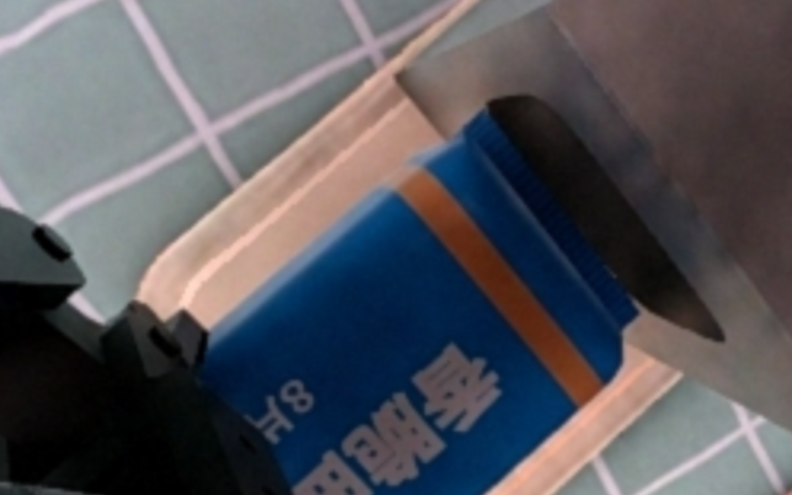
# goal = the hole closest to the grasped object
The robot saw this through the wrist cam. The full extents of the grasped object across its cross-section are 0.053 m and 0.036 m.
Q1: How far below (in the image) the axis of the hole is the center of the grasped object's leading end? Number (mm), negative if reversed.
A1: -5
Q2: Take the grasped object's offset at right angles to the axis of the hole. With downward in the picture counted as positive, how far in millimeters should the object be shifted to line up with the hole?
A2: +5 mm
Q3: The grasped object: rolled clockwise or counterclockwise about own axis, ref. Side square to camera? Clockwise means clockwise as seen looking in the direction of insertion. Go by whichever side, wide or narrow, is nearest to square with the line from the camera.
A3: clockwise
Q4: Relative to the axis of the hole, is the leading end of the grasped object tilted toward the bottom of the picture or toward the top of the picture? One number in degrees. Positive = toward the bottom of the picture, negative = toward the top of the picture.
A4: 1
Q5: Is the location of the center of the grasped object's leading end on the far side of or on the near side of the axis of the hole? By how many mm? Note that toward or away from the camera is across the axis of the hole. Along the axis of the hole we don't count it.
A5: Can't tell exactly from this view: probably between 2 mm to the near side and 8 mm to the far side. I'd look again from closer, or from another side.
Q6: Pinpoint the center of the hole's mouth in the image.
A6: (600, 219)
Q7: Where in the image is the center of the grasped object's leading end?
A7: (566, 215)
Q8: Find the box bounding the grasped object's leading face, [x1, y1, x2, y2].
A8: [490, 117, 636, 306]
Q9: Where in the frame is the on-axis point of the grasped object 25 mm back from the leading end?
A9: (467, 301)
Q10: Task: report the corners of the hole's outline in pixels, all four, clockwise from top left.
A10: (476, 101), (543, 89), (743, 354), (640, 309)
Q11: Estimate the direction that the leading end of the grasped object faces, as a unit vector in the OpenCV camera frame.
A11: [0.75, -0.66, 0.07]
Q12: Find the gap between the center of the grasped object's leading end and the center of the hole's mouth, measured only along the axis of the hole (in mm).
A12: 3 mm
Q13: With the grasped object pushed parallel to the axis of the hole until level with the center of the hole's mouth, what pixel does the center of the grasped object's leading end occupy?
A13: (578, 204)
